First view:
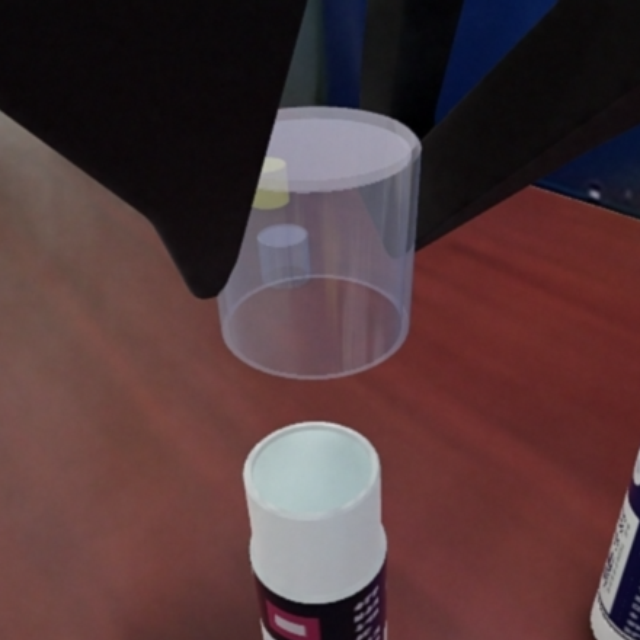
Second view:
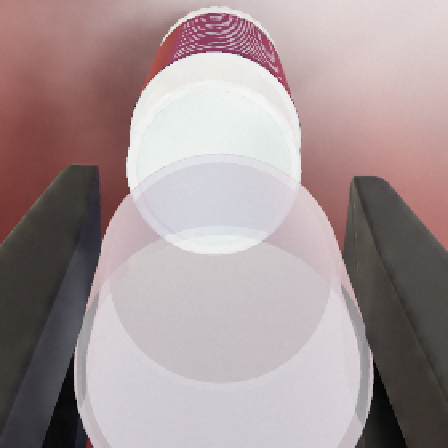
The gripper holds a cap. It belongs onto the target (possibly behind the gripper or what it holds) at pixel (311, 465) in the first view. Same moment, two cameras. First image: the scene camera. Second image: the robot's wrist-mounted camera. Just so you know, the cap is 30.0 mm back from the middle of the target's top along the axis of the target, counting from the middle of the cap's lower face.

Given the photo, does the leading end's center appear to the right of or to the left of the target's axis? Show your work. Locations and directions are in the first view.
Leading end at (315, 321), target at (311, 465)
Gap along the axis ≈ 30.0 mm
Pushed straight on, it lands at (326, 479)
Its miss has a component of 13.3 px right
Scale that way ≈ 6.19 px/mm
Offset = 13.3 / 6.19 = 2.1 mm
Answer: Right
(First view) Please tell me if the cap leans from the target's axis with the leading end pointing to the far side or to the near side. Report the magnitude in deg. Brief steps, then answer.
If it were straight, the cap would be seen about 58° from end-on
It's seen about 56° from end-on
Its back end leans 58 - 56 = 2° to the near side, so its leading end points to the far side
Answer: Far side, 2 deg
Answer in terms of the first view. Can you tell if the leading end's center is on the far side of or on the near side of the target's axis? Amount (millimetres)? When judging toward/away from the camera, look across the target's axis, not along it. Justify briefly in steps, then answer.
The first view: leading end at (315, 321), target at (311, 465)
The second view: leading end at (219, 272), target at (213, 168)
Let g be the gap along the axis, d the offset away from the first view's camera, and s the offset to the right in the first view
s ≈ 2.1 mm
In the first view it looks 19.0 mm out along the axis: 0.71 g + 0.7 d - 0.01 s = 19.0
In the second view it looks 10.5 mm out along the axis: 0.22 g - 0.93 d + 0.28 s = 10.5
Solving: g = 30.2 mm, d = -3.5 mm
Answer: Near side, 3.5 mm
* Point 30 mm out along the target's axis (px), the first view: (298, 309)
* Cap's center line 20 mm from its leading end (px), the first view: (310, 179)
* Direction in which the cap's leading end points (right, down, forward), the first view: [0.02, 0.80, 0.59]
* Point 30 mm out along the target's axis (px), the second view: (210, 234)
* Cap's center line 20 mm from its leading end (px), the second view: (222, 353)
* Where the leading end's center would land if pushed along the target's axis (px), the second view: (220, 199)
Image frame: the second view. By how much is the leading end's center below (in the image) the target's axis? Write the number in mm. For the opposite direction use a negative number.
3.9
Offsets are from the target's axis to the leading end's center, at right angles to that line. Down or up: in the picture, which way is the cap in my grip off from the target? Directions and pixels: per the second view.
down
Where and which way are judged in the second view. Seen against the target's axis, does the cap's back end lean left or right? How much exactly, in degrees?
Right, 1 deg
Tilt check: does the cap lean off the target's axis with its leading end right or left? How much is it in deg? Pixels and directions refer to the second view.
Left, 1 deg
